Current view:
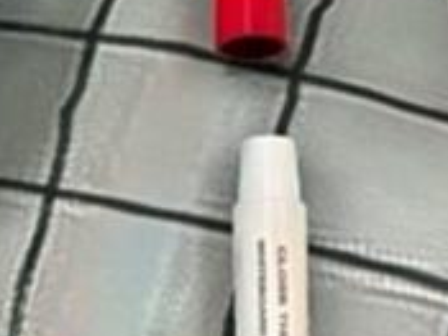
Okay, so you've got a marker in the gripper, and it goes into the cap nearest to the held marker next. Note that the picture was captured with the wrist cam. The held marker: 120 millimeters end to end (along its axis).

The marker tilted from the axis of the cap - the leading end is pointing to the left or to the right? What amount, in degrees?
1 degree right

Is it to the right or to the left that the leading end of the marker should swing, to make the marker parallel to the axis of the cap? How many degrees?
1 degree left

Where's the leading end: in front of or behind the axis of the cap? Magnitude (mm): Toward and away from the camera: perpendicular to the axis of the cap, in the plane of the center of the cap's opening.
0.0 mm

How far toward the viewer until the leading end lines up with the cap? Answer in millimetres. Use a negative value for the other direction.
0.0

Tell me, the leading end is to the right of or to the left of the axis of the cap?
Right

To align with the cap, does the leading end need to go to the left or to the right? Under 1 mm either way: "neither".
Left

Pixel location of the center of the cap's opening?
(251, 48)

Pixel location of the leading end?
(268, 142)

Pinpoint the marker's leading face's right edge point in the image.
(294, 141)

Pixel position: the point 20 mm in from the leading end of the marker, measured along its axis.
(270, 234)

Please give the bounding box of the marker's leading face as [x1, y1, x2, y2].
[241, 134, 294, 149]

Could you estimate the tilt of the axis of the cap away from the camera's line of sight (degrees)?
68

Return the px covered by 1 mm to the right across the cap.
4.7

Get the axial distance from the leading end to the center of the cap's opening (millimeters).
21.9

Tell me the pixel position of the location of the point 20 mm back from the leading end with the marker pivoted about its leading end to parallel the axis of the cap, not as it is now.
(271, 234)

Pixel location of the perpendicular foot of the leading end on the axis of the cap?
(254, 142)

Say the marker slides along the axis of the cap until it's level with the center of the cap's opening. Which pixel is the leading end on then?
(264, 47)
